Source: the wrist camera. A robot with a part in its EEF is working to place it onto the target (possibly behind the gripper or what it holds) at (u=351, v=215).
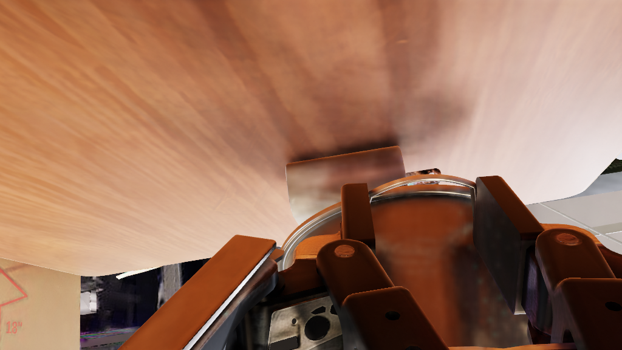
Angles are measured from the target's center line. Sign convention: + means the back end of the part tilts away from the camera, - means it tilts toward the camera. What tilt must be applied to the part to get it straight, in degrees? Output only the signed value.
+18.7
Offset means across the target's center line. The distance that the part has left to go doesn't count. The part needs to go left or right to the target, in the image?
Left
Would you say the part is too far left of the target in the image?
No
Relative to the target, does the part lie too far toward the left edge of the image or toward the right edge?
It lies too far toward the right edge.
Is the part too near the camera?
Yes
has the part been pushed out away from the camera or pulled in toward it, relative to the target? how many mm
pulled in toward the camera, 16.4 mm
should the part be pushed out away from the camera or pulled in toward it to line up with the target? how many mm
pushed out away from the camera, 16.4 mm
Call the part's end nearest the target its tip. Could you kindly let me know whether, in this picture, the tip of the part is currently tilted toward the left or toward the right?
The tip is tilted toward the right.
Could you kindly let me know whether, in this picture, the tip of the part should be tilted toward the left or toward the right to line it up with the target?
The tip should be tilted toward the left.
